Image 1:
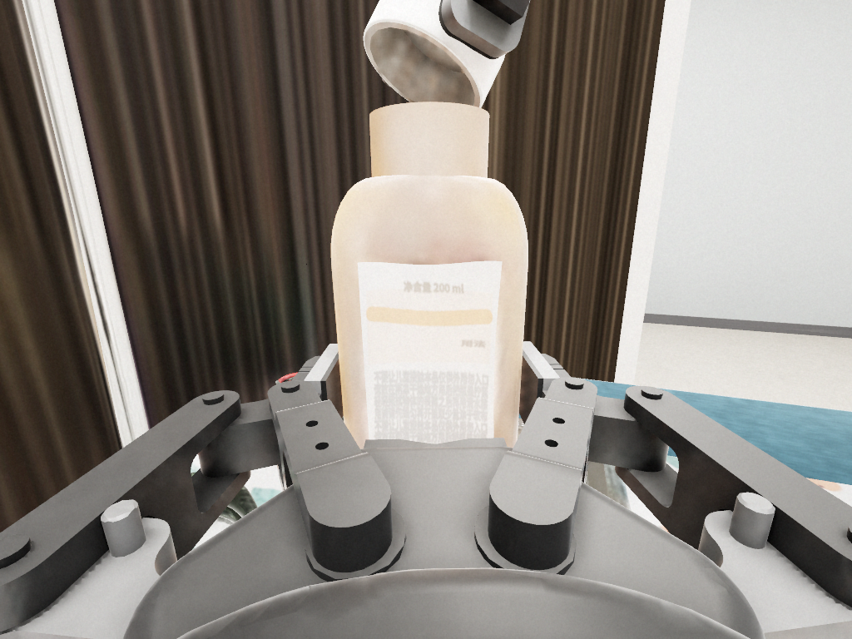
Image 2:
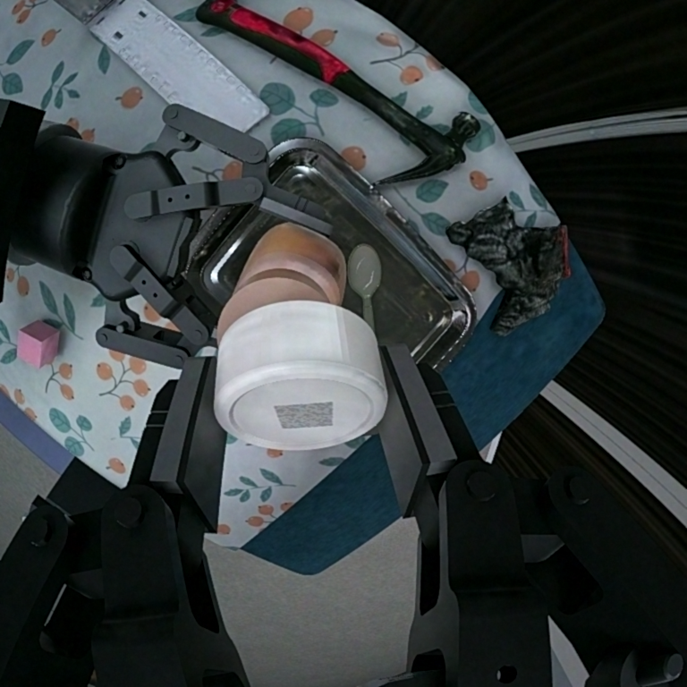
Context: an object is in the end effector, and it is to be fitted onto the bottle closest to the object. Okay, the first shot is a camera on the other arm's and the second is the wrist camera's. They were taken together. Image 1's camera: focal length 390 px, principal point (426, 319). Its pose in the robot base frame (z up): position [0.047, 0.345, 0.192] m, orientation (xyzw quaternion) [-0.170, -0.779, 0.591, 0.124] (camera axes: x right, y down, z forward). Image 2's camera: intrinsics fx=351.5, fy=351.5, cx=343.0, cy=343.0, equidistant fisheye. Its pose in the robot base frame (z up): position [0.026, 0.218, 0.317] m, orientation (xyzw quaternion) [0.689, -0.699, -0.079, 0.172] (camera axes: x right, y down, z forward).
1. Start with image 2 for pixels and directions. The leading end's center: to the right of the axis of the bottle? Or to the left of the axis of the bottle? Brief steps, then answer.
Leading end at (298, 357), bottle at (278, 340)
Gap along the axis ≈ 12.7 mm
Pushed straight on, it lands at (297, 340)
Its miss has a component of 19.6 px to the right
Scale that way ≈ 3.4 px/mm
Offset = 19.6 / 3.4 = 5.8 mm
=> right
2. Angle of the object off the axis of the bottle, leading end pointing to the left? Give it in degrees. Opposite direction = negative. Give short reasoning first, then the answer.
Leading end at (298, 357)
10 mm back along its center line: (300, 390)
If it were straight, that would be at (299, 373)
The difference has a component of 2.3 px to the right
At about 4.19 px/mm, that's 2.3 / 4.19 = 0.5 mm
Its tail end leans asin(0.5 / 10) = 3° that way, so its leading end points to the left
=> 3
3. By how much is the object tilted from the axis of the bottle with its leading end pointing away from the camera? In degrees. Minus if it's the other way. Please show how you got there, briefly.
Leading end at (298, 357)
10 mm back along its center line: (300, 390)
If it were straight, that would be at (299, 373)
The difference has a component of 18.7 px further from the camera
At about 3.75 px/mm, that's 18.7 / 3.75 = 5.0 mm
Its tail end leans asin(5.0 / 10) = 30° that way, so its leading end points nearer to the camera
=> -30
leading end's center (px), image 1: (422, 76)
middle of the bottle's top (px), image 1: (429, 117)
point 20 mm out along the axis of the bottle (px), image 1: (428, 42)
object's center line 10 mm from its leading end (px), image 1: (436, 47)
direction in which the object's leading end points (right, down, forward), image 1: [-0.45, 0.89, 0.03]
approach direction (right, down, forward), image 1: [0.01, 0.96, 0.27]
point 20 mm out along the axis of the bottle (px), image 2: (275, 368)
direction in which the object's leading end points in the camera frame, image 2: [-0.12, -0.77, 0.63]
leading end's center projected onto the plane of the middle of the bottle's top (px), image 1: (422, 121)
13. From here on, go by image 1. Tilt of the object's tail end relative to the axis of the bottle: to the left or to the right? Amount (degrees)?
right, 27°
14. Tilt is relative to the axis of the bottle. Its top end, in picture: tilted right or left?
right
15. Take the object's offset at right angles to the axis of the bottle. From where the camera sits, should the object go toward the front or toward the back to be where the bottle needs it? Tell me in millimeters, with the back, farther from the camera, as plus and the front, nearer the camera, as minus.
-5.4 mm
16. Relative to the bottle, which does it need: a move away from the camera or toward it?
toward
